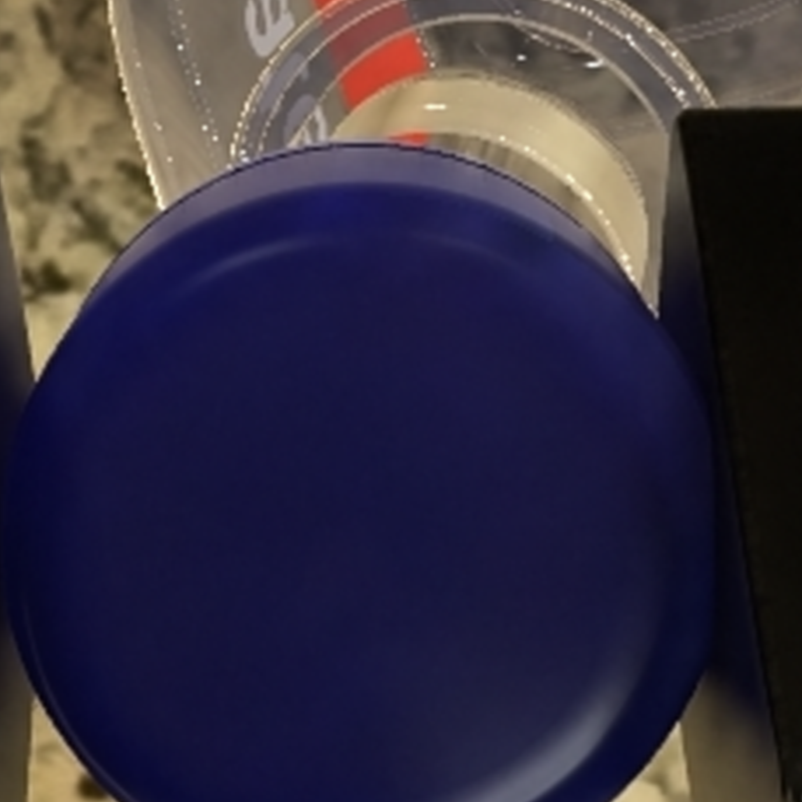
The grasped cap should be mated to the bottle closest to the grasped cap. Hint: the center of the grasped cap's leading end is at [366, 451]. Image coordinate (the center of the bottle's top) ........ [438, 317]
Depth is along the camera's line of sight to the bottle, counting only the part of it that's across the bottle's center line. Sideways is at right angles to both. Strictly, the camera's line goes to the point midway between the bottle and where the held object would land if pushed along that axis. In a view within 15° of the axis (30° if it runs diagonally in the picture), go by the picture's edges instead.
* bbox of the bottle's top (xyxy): [220, 101, 660, 520]
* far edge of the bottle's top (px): [357, 502]
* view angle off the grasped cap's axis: 11 degrees
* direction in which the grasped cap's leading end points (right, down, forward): [-0.06, -0.17, 0.98]
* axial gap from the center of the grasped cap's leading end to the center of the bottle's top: 20.8 mm
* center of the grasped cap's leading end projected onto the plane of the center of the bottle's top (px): [428, 312]
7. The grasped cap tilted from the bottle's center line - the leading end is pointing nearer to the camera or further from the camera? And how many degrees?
further, 15 degrees
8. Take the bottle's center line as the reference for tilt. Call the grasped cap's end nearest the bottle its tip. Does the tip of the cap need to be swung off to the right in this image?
Yes.
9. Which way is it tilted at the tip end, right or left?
left
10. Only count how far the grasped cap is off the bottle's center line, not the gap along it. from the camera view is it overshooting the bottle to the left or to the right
to the left
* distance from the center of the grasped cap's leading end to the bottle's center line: 0.6 mm
